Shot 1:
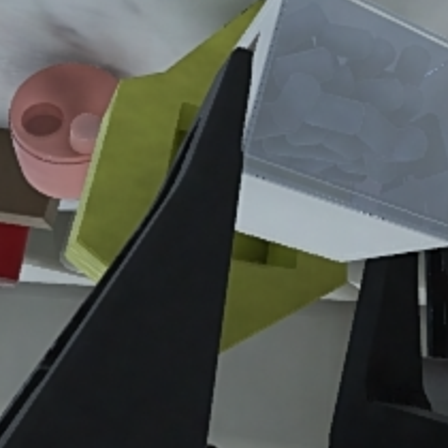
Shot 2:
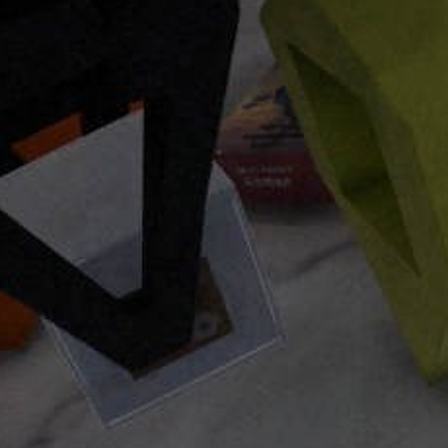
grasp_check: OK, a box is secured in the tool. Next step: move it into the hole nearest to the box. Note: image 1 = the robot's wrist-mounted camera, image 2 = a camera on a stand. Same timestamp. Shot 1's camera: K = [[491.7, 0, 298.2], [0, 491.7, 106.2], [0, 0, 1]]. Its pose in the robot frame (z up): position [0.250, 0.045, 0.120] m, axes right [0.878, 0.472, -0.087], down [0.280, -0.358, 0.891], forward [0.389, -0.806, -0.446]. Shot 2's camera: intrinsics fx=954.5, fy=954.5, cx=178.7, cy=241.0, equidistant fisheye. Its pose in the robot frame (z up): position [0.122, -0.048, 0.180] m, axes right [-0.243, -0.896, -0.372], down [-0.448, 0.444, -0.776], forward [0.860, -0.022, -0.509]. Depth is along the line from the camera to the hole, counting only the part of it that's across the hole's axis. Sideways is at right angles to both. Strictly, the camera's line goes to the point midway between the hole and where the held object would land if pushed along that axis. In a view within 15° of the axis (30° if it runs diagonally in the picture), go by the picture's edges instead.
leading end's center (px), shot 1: (283, 157)
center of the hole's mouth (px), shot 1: (238, 184)
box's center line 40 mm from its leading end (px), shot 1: (364, 104)
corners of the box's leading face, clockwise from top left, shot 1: (227, 56), (365, 113), (341, 263), (177, 214)
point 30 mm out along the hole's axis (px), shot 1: (281, 158)
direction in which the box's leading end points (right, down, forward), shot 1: [-0.41, 0.34, 0.85]
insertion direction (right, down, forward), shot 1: [-0.47, 0.36, 0.81]
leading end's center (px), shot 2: (225, 216)
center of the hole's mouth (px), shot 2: (351, 154)
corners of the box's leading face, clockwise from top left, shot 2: (162, 97), (236, 184), (289, 342), (216, 240)
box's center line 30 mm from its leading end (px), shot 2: (100, 277)
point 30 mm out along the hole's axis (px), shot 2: (231, 214)
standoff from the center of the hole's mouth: 31 mm
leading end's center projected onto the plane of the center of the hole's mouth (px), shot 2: (352, 153)
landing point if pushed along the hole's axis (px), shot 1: (237, 185)
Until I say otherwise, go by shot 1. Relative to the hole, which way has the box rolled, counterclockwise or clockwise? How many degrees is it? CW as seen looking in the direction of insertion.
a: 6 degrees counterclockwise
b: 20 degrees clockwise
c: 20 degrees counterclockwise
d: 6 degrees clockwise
d
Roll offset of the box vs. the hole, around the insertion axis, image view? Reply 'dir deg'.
cw 6
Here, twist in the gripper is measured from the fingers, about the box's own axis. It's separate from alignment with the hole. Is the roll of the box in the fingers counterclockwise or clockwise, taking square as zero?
clockwise
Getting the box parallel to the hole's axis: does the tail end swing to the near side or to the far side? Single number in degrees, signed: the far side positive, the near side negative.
4
